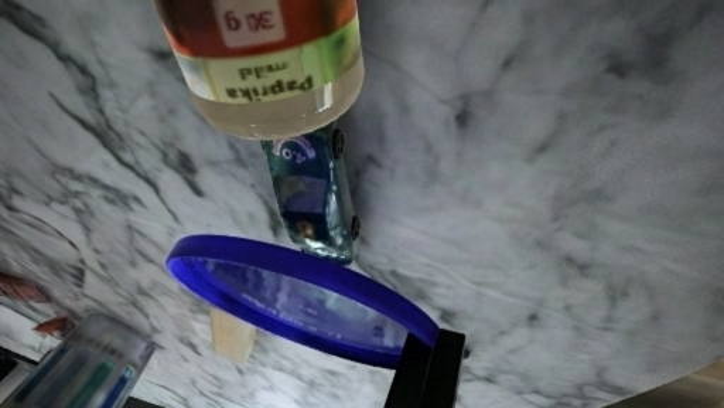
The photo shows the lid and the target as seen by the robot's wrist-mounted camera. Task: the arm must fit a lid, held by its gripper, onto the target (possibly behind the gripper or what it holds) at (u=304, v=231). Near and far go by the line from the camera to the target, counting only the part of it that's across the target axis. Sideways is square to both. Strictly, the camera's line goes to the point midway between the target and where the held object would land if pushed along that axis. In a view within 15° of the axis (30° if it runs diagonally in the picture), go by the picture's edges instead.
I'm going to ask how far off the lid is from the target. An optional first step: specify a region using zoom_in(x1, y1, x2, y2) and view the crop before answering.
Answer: zoom_in(170, 48, 530, 408)
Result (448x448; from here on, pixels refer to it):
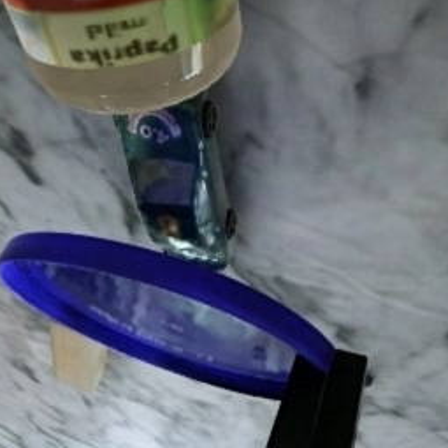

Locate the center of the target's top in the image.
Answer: [167, 228]

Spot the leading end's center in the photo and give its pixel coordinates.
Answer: [173, 314]

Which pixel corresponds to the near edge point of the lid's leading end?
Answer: [210, 265]

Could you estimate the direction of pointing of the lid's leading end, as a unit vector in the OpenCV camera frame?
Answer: [0.30, -0.82, 0.49]

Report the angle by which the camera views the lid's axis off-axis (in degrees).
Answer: 76.1°

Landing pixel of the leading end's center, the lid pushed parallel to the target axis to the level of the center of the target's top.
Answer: [204, 243]

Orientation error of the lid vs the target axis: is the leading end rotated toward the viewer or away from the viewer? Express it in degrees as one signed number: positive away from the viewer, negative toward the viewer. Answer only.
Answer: -13.5

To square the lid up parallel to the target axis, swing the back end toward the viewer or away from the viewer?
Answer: toward
